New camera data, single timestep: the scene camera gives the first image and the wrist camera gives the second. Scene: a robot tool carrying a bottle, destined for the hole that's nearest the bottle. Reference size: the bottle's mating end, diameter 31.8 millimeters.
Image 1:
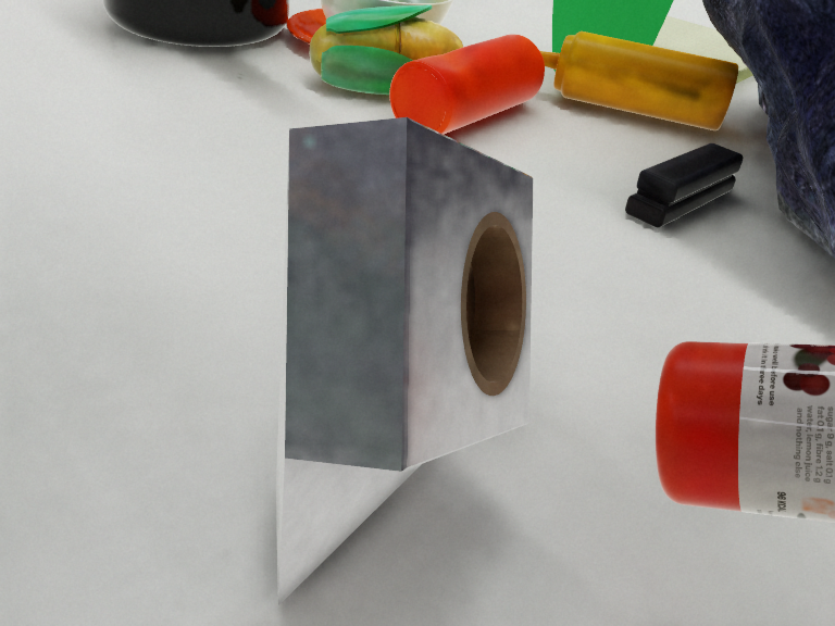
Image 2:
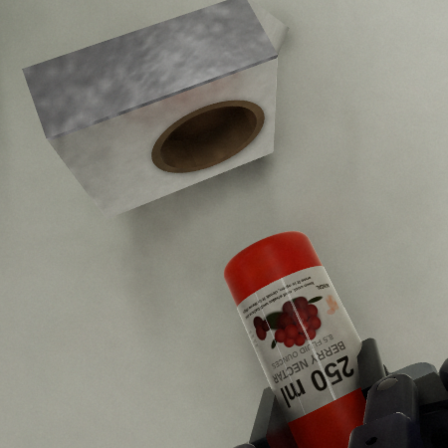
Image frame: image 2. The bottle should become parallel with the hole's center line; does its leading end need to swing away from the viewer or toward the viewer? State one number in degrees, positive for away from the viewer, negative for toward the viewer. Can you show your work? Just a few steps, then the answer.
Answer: If it were straight, the bottle would be seen about 75° from end-on
It's seen about 75° from end-on
Its back end leans 75 - 75 = 0°
So: 0

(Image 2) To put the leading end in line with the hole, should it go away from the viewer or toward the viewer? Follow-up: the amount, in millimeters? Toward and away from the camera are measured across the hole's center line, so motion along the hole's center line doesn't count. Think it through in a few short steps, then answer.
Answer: Image 2: leading end at [262, 250], hole at [209, 139]
Image 1: leading end at [666, 420], hole at [496, 304]
Let g be the gap along the axis, d the offset away from image 2's camera, and s the offset to the right in image 2
s ≈ 0.2 mm
In image 2 it looks 41.7 mm out along the axis: 0.88 g + 0.47 d = 41.7
In image 1 it looks 22.8 mm across the axis (down is positive): 0.99 d - 0.12 s = 22.8
Solving: g = 35.1 mm, d = 23.1 mm
So: toward, 23.1 mm

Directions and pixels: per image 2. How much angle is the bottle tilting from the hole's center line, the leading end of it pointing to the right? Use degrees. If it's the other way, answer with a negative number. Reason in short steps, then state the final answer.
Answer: Leading end at [262, 250]
50 mm back along its center line: [329, 390]
If it were straight, that would be at [329, 390]
The difference has a component of 0.4 px to the left
At about 3.22 px/mm, that's 0.4 / 3.22 = 0.1 mm
Its back end leans asin(0.1 / 50) = 0° that way
So: 0
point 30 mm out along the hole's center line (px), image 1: [639, 305]
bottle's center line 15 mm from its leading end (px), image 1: [747, 426]
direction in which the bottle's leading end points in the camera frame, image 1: [-0.90, -0.02, 0.44]
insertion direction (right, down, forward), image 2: [-0.43, -0.84, 0.34]
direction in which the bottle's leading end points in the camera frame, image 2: [-0.42, -0.84, 0.34]
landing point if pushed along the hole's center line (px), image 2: [223, 165]
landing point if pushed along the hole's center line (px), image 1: [500, 408]
